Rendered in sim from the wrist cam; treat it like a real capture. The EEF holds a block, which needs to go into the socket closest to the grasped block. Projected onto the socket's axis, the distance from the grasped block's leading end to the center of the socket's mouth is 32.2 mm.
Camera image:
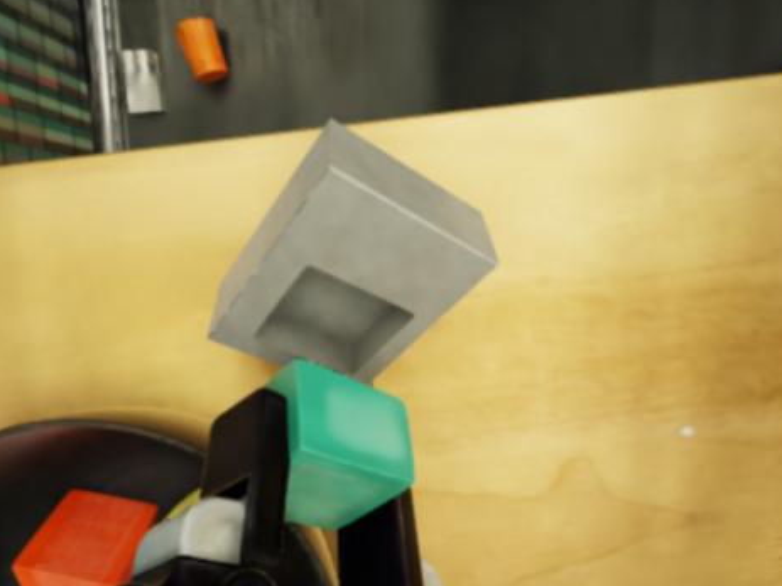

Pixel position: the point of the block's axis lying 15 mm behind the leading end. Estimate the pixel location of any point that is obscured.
[316, 460]
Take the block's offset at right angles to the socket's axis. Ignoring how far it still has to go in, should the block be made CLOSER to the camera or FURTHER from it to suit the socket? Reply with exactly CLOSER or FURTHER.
FURTHER
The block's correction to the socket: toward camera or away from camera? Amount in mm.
Away from camera, 2 mm.
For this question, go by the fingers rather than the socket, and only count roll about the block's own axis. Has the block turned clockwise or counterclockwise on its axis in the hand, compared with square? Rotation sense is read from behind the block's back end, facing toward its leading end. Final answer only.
counterclockwise
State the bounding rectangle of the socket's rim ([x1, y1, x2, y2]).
[249, 262, 416, 376]
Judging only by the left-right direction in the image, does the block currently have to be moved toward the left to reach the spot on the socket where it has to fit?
No
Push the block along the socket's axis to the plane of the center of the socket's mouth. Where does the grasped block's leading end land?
[319, 321]
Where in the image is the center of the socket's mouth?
[332, 326]
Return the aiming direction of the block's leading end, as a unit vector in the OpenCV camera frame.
[-0.07, -0.71, 0.70]
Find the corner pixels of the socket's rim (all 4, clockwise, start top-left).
[308, 262], [416, 314], [351, 376], [249, 337]
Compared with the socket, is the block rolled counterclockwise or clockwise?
clockwise
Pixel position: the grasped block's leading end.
[316, 408]
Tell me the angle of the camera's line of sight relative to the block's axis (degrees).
58
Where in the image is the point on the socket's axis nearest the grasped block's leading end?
[331, 412]
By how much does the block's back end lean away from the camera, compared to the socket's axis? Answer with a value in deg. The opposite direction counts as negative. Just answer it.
3
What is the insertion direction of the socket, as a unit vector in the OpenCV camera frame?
[-0.05, -0.68, 0.73]
